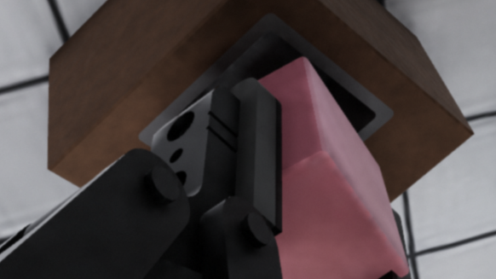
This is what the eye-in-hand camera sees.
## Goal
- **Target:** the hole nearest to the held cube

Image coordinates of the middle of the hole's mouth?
(269, 125)

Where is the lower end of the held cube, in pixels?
(276, 148)

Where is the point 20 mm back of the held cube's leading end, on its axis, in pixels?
(284, 209)

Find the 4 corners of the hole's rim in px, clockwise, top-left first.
(155, 135), (269, 28), (378, 115), (269, 209)

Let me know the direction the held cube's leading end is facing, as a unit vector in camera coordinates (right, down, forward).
[-0.09, -0.49, 0.87]

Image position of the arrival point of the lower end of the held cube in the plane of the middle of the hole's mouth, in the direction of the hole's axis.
(271, 133)

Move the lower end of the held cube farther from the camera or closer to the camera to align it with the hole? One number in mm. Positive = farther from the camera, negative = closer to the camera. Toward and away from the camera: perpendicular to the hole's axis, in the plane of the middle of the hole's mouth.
-2

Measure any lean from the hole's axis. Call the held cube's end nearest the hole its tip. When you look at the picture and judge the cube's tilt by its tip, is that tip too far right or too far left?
The tip is too far right.

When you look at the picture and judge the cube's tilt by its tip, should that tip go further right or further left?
The tip should go further left.

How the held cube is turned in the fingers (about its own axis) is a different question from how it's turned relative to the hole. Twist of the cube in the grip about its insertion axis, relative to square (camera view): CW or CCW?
CW

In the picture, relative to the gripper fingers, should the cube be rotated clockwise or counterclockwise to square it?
It should be rotated counterclockwise.

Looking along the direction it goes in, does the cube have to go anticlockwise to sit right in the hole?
Yes

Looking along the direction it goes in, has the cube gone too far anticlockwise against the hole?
No

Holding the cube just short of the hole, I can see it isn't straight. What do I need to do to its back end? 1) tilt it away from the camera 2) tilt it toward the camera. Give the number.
1

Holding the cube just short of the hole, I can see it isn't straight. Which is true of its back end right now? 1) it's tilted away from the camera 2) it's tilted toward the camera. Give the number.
2
